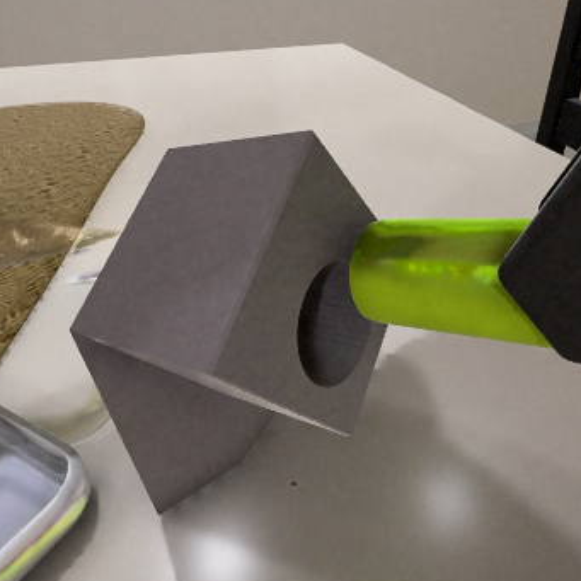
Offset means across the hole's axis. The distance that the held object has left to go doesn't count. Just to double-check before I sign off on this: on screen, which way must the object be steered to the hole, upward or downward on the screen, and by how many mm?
Downward, 9.7 mm
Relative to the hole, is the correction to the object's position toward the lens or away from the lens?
Toward the lens
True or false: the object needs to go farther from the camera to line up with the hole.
False
